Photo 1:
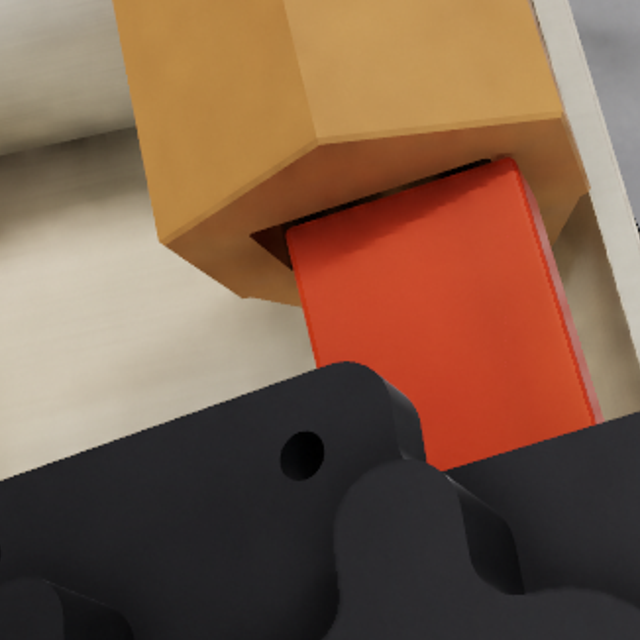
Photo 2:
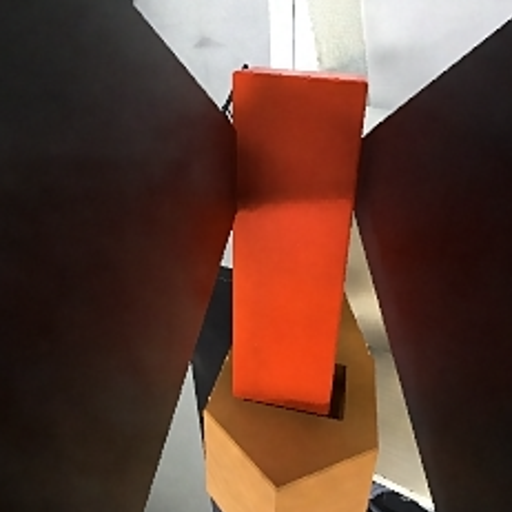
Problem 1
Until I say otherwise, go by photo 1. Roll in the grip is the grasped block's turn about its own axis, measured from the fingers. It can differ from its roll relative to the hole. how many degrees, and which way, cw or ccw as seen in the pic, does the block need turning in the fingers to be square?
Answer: 10° ccw

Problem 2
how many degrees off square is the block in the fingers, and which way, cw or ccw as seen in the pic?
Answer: 10° cw

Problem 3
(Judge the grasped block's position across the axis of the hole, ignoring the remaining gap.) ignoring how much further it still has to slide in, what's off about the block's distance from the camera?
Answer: it's too close

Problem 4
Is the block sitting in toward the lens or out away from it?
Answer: in

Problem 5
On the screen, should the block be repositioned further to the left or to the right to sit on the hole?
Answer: It should be repositioned further to the left.

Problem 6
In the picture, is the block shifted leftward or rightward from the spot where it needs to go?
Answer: It's shifted rightward.

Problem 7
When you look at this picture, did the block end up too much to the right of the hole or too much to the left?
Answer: right
